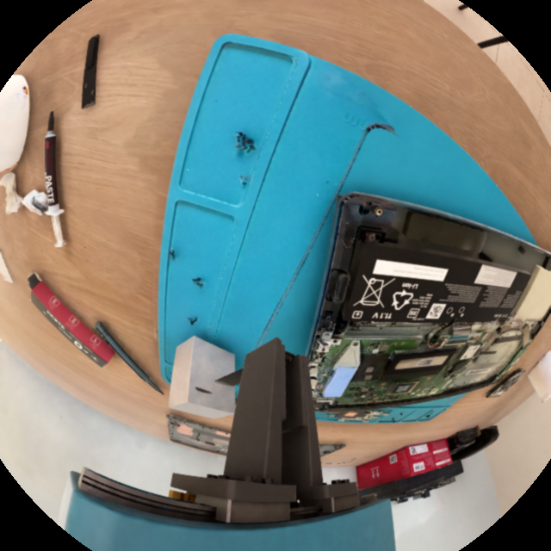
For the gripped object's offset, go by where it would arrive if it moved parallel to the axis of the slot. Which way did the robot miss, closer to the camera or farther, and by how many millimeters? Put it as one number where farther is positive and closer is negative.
-1.9 mm

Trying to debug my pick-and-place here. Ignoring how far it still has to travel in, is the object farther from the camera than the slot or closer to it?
Closer

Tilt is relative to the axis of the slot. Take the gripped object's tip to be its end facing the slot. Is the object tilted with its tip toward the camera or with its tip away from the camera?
It's tilted 5° with its tip away from the camera.

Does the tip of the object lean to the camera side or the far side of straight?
It leans to the far side, by 5°.

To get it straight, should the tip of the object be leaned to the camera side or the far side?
Lean it 5° to the camera side.
